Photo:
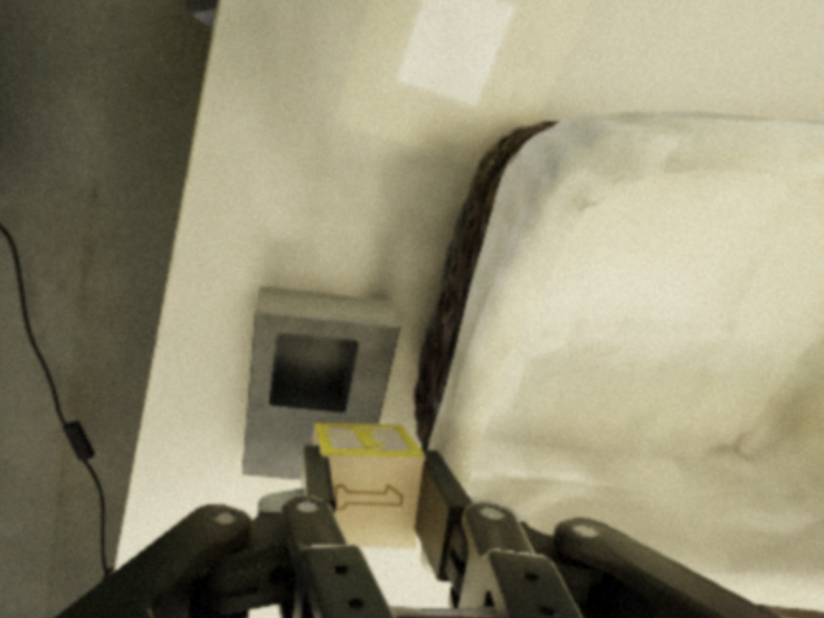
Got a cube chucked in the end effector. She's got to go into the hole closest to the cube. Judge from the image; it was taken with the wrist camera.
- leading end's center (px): (355, 465)
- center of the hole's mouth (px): (312, 374)

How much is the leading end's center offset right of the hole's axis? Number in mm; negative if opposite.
+12.2
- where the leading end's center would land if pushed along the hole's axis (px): (347, 410)

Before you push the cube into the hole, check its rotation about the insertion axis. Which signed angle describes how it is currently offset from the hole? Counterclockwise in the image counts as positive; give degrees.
+5°

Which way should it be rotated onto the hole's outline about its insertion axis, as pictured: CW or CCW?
CW
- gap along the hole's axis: 37.2 mm

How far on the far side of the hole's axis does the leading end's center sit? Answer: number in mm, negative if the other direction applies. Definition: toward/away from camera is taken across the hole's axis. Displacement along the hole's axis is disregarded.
+18.1

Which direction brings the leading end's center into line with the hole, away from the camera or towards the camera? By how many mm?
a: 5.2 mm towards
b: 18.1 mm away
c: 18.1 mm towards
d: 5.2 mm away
c
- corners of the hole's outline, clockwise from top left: (276, 332), (359, 340), (345, 413), (268, 405)

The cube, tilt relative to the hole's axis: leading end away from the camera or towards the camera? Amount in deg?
away, 14°
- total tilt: 14°
